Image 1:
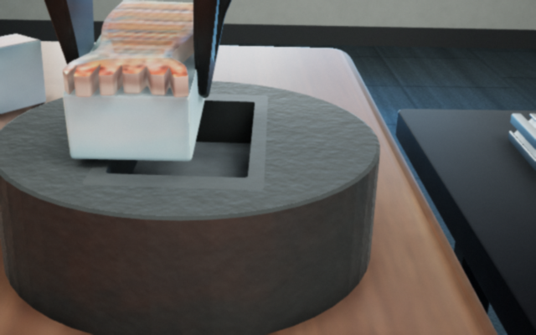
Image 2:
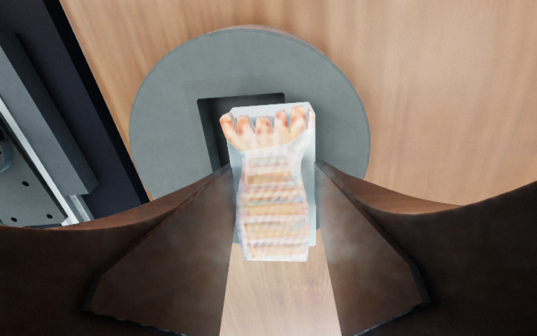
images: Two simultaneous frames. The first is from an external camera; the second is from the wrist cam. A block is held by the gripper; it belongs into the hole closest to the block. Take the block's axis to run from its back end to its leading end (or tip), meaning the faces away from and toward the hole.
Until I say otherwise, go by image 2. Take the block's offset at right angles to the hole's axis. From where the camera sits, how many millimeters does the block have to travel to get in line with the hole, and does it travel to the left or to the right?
14.3 mm, to the left

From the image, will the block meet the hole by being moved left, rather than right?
Yes

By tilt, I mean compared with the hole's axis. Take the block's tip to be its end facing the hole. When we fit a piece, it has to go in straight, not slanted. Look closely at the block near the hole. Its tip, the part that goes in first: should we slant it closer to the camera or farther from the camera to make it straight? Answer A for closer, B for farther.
A
